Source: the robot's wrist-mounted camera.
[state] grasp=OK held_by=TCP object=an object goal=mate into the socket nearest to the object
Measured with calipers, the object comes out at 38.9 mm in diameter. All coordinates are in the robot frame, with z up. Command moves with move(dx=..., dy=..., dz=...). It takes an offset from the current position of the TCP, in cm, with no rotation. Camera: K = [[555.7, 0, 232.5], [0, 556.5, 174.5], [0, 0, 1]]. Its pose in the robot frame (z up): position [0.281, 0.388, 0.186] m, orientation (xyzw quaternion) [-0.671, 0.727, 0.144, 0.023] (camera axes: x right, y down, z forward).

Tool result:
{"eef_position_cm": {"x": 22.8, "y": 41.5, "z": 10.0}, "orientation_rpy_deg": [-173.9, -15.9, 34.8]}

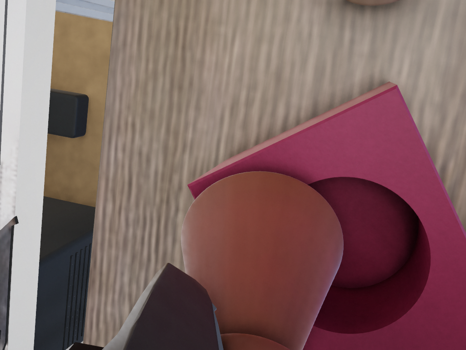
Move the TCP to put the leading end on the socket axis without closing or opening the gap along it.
move(dx=-0.7, dy=-1.9, dz=0.0)
